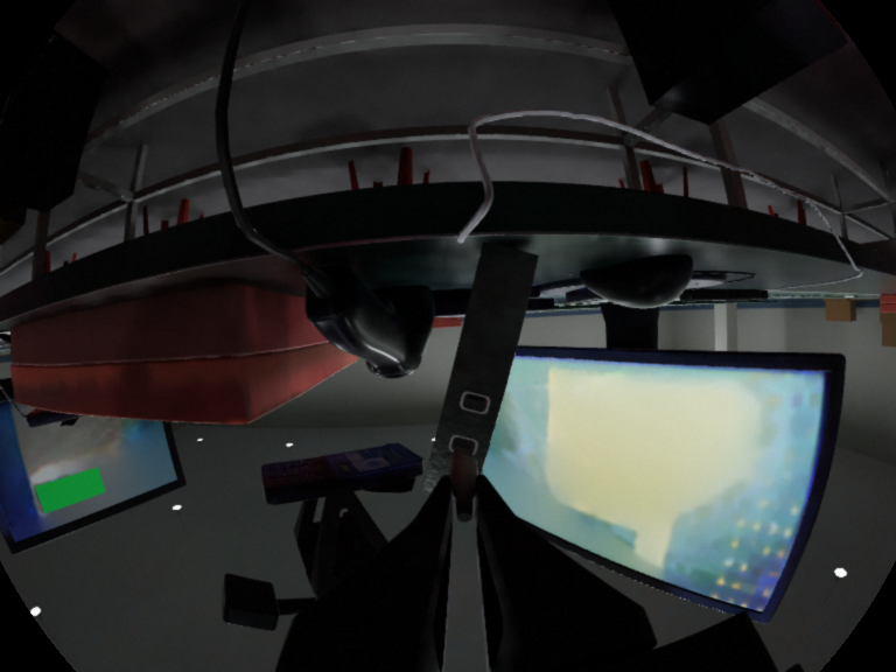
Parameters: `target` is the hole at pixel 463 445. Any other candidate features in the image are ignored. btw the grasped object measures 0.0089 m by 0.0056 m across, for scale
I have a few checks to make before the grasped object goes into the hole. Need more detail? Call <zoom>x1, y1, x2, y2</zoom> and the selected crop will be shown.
<zoom>390, 400, 560, 570</zoom>
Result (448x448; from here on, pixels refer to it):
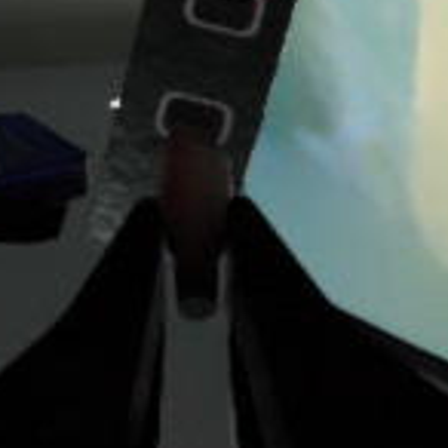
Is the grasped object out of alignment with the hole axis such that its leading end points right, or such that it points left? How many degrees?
left, 8 degrees
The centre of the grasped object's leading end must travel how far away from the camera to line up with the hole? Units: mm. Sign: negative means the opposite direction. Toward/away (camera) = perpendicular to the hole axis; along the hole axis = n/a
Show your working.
Leading end at [193, 128], hole at [193, 119]
Gap along the axis ≈ 22.5 mm
Pushed straight in, it lands at [204, 76]
Its miss has a component of 44.8 px towards the camera
Scale that way ≈ 5.83 px/mm
Offset = 44.8 / 5.83 = 7.7 mm
Answer: 7.7
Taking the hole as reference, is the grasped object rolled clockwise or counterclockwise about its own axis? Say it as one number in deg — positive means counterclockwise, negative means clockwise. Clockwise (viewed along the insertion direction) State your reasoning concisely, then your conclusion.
Across its leading end, its midline runs from [169, 121] to [216, 136]
Matched to the hole, that would run from [168, 124] to [217, 133]
So it's rolled about 10° clockwise
Answer: -10
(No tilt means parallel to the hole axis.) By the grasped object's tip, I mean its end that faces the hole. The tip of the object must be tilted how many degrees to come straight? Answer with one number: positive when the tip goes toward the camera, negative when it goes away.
-15°
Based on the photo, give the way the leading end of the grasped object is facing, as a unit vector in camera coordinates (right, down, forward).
[0.02, -0.34, 0.94]
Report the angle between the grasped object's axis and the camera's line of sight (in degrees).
38 degrees
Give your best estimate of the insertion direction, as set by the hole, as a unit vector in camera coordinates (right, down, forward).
[0.12, -0.06, 0.99]
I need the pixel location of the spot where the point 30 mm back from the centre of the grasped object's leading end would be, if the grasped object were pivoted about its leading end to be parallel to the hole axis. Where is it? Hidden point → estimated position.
[170, 233]
